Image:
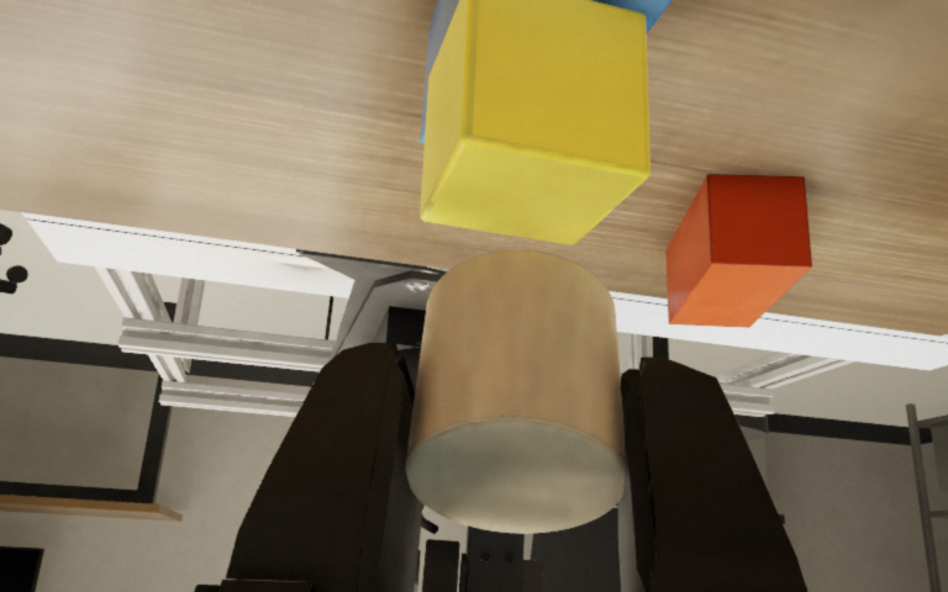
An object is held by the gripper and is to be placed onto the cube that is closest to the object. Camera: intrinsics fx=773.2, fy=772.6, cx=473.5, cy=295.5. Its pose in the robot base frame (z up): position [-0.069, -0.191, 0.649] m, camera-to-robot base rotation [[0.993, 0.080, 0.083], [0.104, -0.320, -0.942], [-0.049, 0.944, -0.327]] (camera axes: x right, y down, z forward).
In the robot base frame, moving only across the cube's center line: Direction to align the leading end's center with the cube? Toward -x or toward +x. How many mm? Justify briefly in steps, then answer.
Move to the right ≈ 0.4 mm, along [0.99, 0.15, 0.00]
Move away from the viewer ≈ -6.6 mm, along [0.15, -0.99, 0.00]
x: 0.4 × 0.99 + -6.6 × 0.15 = -0.6 mm
Answer: -x, 0.6 mm
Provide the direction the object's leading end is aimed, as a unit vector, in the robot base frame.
[0.07, -0.40, -0.91]
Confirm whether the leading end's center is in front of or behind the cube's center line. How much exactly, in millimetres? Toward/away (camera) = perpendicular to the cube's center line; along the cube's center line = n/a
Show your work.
Leading end at [520, 316], cube at [526, 200]
Gap along the axis ≈ 17.2 mm
Pushed straight on, it lands at [523, 218]
Its miss has a component of 17.6 px away from the viewer
Scale that way ≈ 2.66 px/mm
Offset = 17.6 / 2.66 = 6.6 mm
Answer: behind, 6.6 mm
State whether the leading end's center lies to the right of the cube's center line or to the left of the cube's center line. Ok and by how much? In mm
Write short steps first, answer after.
Leading end at [520, 316], cube at [526, 200]
Gap along the axis ≈ 17.2 mm
Pushed straight on, it lands at [523, 218]
Its miss has a component of 2.7 px to the left
Scale that way ≈ 6.14 px/mm
Offset = 2.7 / 6.14 = 0.4 mm
Answer: left, 0.4 mm
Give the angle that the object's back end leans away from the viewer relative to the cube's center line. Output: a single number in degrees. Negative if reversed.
-24
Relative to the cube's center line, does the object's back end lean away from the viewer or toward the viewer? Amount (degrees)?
toward, 24 degrees
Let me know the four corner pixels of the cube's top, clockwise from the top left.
[461, 138], [655, 175], [575, 247], [416, 222]
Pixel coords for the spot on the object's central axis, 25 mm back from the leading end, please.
[515, 451]
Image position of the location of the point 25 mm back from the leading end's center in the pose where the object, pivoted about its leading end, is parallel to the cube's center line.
[515, 475]
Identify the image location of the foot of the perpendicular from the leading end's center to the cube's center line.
[523, 302]
